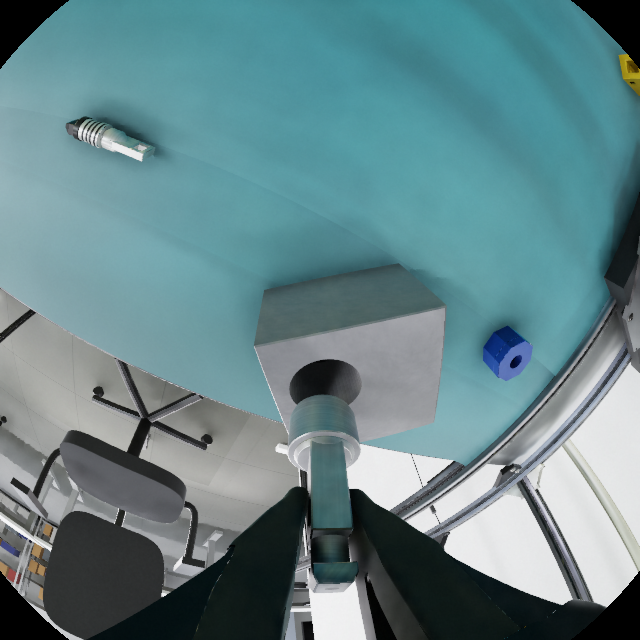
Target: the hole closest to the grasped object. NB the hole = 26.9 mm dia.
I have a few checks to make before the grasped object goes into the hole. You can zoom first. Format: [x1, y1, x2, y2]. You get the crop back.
[100, 190, 460, 550]
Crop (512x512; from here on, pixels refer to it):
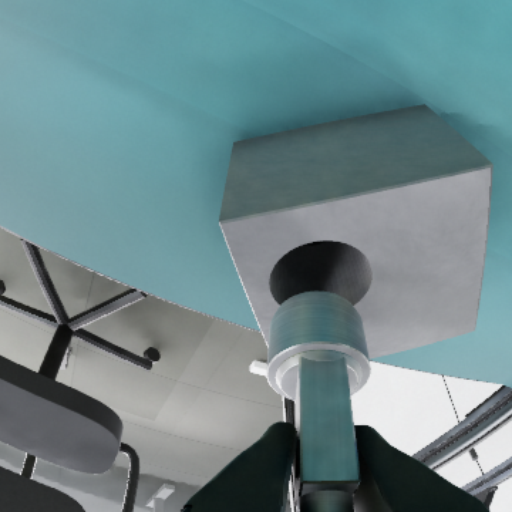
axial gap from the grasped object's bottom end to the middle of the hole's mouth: 13.0 mm
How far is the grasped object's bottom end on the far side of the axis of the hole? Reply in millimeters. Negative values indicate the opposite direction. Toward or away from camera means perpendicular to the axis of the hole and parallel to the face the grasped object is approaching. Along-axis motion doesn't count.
0.2
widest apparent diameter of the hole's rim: 104 px
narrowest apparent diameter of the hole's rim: 75 px
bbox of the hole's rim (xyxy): [269, 240, 372, 317]
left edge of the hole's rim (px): [270, 290]
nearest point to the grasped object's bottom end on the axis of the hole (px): [328, 318]
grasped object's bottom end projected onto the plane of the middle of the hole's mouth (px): [310, 284]
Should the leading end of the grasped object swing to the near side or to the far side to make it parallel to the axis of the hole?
near side
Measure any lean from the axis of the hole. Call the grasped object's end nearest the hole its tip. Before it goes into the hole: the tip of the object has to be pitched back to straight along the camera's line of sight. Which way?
Toward the lens
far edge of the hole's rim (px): [326, 316]
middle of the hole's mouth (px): [321, 282]
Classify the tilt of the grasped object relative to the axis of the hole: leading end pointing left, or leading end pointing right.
right
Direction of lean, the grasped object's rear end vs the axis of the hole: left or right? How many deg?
4 degrees left
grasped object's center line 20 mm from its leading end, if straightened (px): [326, 392]
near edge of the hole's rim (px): [315, 241]
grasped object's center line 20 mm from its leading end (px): [319, 389]
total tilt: 5 degrees
